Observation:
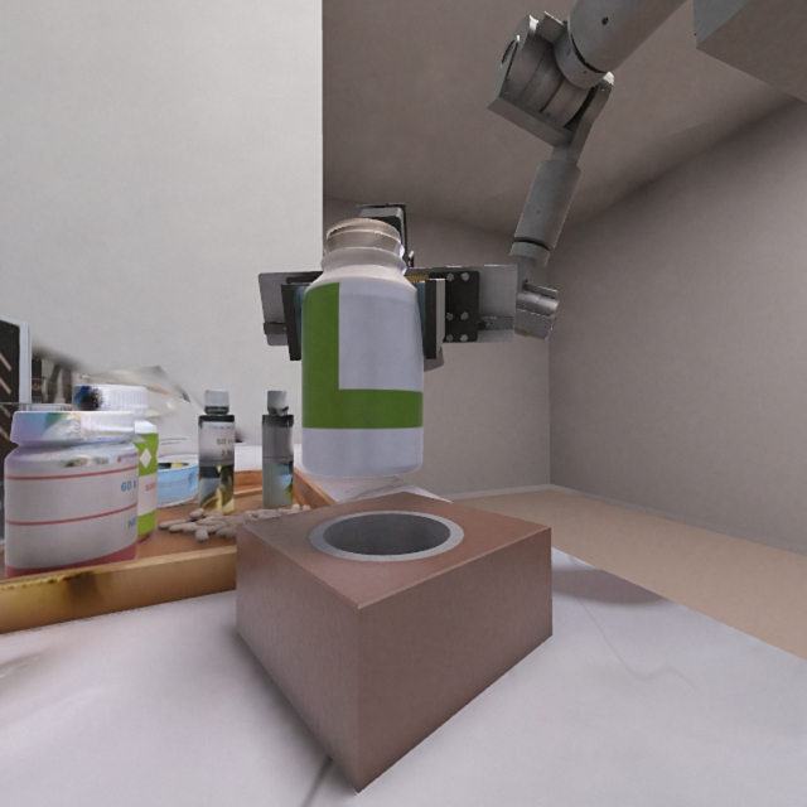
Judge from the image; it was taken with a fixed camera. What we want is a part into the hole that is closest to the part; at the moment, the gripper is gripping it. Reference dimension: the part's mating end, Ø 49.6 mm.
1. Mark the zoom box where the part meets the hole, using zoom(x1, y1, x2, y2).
zoom(190, 150, 650, 610)
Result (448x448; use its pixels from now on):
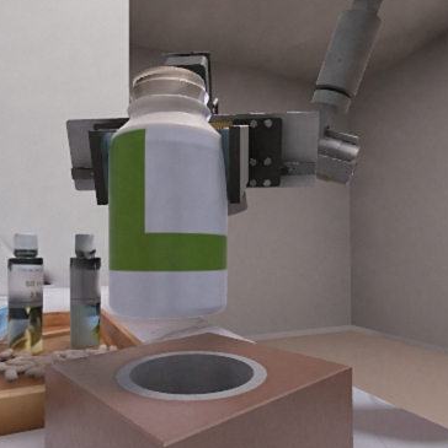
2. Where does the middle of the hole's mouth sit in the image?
x=192, y=370
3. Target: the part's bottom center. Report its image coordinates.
x=168, y=309
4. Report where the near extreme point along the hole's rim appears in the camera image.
x=194, y=394
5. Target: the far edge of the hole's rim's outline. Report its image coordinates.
x=190, y=353
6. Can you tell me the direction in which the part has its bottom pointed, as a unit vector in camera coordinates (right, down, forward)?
[0.00, 1.00, -0.03]
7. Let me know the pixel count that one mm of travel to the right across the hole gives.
2.4
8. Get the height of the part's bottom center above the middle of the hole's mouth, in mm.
25 mm
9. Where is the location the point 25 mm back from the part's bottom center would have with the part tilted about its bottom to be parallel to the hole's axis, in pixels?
x=168, y=250
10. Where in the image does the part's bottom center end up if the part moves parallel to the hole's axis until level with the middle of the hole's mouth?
x=168, y=370
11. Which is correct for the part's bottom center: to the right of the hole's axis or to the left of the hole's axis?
Left
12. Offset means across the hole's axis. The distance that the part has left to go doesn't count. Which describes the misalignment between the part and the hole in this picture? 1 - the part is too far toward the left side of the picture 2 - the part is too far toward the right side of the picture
1
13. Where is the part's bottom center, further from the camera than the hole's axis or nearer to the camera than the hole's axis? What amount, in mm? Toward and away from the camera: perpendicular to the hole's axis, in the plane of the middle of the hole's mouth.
Further, 2 mm
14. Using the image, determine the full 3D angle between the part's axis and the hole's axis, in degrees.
1°
